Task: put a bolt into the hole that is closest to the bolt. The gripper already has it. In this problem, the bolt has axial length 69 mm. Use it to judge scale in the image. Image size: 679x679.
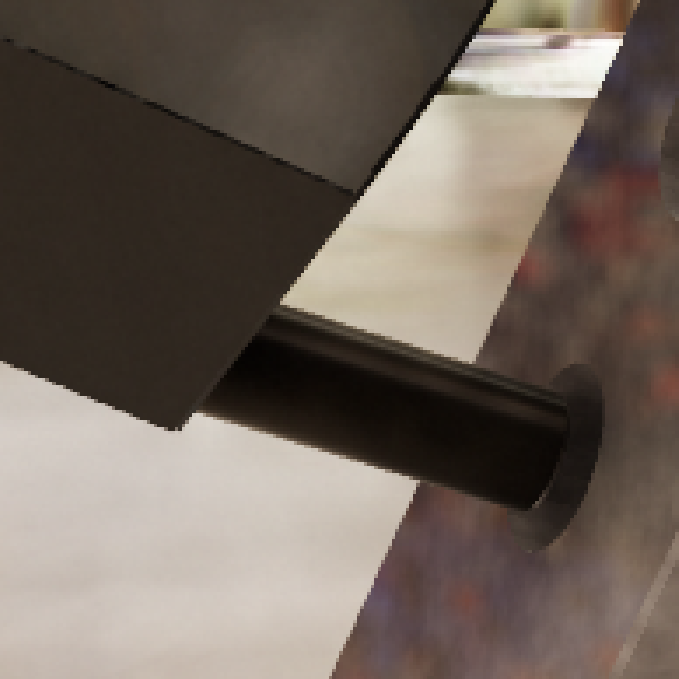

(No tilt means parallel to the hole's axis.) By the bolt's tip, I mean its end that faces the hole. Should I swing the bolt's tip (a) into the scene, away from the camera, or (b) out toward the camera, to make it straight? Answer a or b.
a
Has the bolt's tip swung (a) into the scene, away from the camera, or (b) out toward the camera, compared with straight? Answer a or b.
b
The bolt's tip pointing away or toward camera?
toward
